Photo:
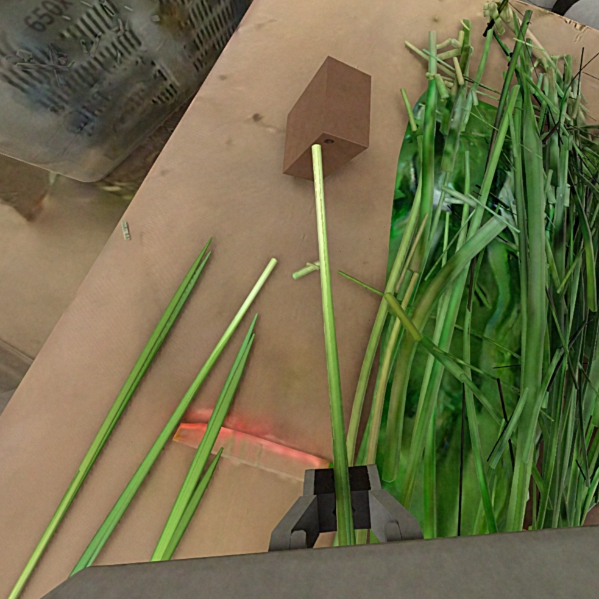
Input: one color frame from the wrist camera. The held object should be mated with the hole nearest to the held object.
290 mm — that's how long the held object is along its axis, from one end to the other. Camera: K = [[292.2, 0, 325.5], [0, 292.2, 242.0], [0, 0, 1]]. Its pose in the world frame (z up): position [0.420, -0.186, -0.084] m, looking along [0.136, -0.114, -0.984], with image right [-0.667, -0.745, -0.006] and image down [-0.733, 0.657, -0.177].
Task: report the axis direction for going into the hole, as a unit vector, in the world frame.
[0.71, -0.71, 0.00]
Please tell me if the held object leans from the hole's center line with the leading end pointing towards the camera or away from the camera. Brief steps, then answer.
If it were straight, the held object would be seen about 61° from end-on
It's seen about 68° from end-on
Its back end leans 68 - 61 = 7° away from the camera, so its leading end points towards the camera
Final answer: Towards
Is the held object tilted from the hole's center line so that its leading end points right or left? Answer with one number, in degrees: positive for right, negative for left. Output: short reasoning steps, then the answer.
Leading end at [316, 144]
50 mm back along its center line: [322, 235]
If it were straight, that would be at [310, 234]
The difference has a component of 12.6 px right
At about 1.91 px/mm, that's 12.6 / 1.91 = 6.6 mm
Its back end leans asin(6.6 / 50) = 8° that way, so its leading end points left
Final answer: -8
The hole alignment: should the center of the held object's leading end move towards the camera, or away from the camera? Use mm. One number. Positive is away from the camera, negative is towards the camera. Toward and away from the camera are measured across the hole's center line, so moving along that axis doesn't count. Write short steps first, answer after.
Leading end at [316, 144], hole at [328, 141]
Gap along the axis ≈ 5.1 mm
Pushed straight in, it lands at [316, 135]
Its miss has a component of 4.8 px towards the camera
Scale that way ≈ 0.95 px/mm
Offset = 4.8 / 0.95 = 5.1 mm
Final answer: +5.1
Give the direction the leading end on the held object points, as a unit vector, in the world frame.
[0.79, -0.61, 0.11]
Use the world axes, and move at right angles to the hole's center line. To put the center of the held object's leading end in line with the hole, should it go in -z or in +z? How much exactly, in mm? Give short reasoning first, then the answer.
Move right ≈ 6.9 mm, along [-0.71, -0.71, -0.05]
Move away from the camera ≈ 5.1 mm, along [0.04, 0.04, -1.00]
z: 6.9 × -0.05 + 5.1 × -1.0 = -5.4 mm
Final answer: -z, 5.4 mm
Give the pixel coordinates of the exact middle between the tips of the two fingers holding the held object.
[341, 477]
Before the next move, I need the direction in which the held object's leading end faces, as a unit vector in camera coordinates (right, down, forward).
[-0.07, -1.00, 0.07]
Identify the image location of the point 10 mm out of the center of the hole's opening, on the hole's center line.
[327, 157]
